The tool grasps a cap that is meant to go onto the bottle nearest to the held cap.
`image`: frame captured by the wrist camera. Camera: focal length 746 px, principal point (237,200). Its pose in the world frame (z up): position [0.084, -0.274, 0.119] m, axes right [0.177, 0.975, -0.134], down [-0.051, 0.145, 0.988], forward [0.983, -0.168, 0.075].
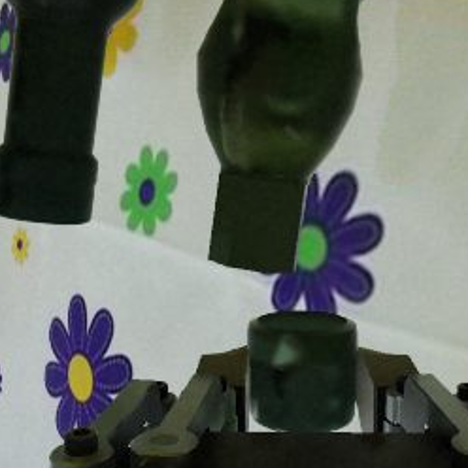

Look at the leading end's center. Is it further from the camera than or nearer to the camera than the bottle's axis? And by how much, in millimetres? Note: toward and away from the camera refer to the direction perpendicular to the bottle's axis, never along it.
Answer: Hard to tell from this view: somewhere between 11.0 mm nearer and 3.0 mm further. I'd look again from closer, or from another side.
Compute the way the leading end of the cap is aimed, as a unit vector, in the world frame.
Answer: [-0.01, -0.14, -0.99]
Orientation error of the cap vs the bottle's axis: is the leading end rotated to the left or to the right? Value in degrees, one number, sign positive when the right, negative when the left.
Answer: -8
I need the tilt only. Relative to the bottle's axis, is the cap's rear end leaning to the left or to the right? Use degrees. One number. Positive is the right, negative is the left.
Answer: 8
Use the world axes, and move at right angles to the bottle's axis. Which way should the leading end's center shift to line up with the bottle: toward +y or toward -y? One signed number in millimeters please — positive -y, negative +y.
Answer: 16.3
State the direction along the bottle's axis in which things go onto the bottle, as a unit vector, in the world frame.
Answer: [0.00, 0.00, -1.00]
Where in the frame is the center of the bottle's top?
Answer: (252,263)
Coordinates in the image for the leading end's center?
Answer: (302,319)
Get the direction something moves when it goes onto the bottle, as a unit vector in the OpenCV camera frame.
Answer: [0.13, -0.99, -0.08]
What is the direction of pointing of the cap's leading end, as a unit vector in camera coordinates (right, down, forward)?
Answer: [-0.01, -1.00, -0.07]
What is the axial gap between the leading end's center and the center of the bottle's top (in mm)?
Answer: 13.9
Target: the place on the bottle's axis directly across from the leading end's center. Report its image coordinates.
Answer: (246,311)
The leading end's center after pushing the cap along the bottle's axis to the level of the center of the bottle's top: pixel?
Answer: (308,272)
